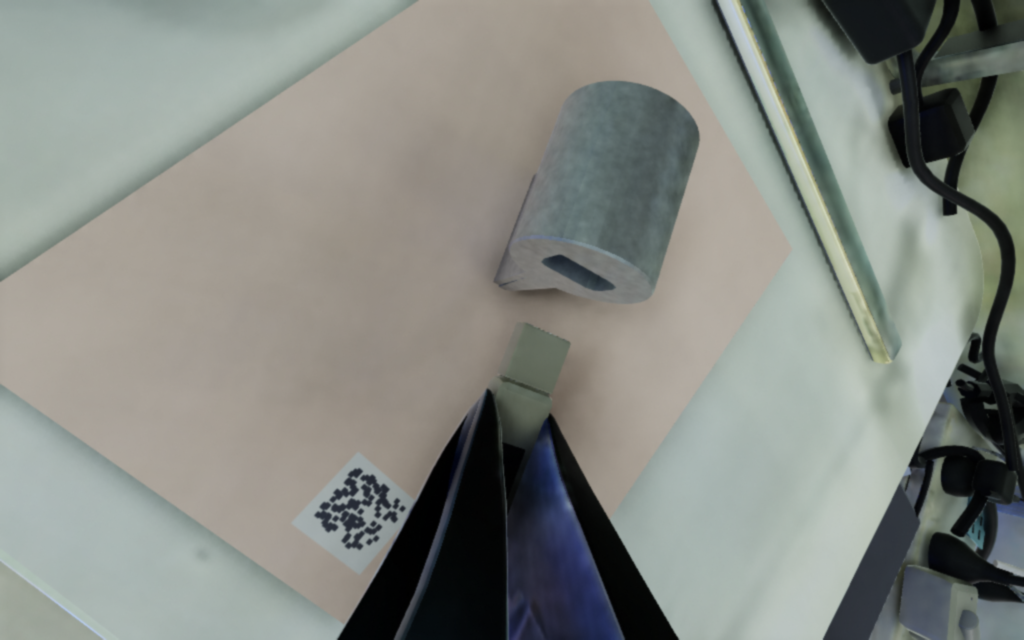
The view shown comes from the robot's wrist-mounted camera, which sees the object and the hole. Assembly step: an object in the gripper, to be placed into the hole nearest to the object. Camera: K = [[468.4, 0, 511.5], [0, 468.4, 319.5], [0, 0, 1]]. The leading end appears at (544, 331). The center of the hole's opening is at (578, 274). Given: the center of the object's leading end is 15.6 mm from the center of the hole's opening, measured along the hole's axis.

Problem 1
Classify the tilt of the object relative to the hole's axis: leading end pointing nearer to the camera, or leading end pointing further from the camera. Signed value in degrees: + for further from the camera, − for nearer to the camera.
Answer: -5

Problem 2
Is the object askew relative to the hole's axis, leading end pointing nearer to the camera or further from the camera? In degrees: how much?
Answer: nearer, 5°

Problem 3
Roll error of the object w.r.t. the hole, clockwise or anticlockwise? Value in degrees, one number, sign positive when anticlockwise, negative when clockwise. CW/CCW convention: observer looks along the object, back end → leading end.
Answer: 2

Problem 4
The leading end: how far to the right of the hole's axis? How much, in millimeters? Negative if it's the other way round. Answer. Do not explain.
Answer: -3

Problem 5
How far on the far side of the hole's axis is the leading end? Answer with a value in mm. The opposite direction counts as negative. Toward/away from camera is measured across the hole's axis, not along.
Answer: -3

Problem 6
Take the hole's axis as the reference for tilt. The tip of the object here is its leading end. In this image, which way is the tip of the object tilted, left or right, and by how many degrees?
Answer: Right, 2 degrees

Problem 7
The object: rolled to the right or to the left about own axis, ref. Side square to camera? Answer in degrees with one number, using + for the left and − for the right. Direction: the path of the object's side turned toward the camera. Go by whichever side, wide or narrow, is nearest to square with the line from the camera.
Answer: -27
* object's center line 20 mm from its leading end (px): (510, 420)
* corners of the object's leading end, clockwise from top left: (516, 320), (525, 321), (572, 342), (561, 340)
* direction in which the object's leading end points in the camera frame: [0.36, -0.93, 0.10]
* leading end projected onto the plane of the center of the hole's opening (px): (567, 265)
